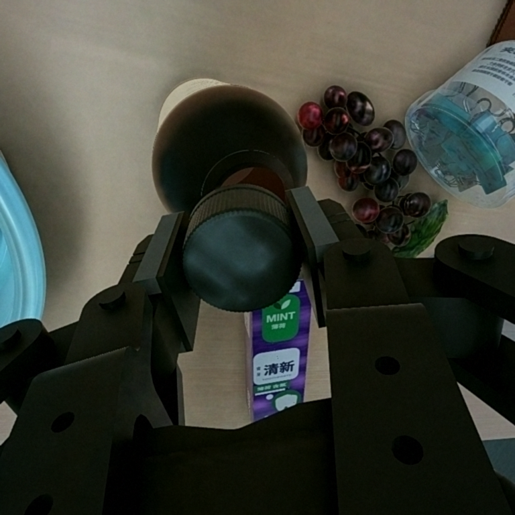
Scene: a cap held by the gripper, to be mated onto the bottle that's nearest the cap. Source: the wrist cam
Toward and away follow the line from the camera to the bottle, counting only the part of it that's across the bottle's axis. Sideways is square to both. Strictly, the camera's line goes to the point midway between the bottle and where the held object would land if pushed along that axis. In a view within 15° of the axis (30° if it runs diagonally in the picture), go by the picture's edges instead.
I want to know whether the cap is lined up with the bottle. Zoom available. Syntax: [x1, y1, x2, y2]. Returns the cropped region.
[100, 90, 340, 330]
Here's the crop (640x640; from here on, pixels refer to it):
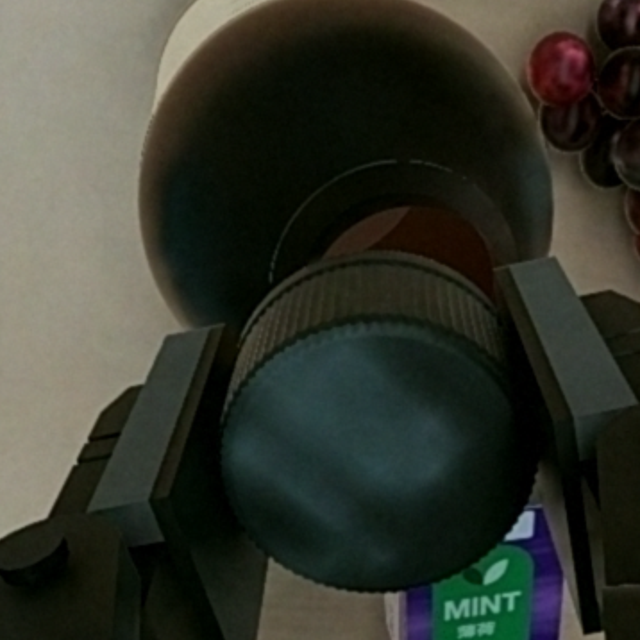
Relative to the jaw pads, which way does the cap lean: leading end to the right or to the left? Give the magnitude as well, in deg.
0°
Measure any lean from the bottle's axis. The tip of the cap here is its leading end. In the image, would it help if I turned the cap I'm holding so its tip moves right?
No
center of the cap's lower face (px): (377, 388)
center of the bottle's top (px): (398, 291)
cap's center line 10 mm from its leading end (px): (378, 432)
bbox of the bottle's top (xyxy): [270, 162, 520, 404]
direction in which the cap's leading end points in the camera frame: [-0.05, -0.49, 0.87]
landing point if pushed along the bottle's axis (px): (348, 320)
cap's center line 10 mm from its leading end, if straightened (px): (396, 430)
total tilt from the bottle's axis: 10°
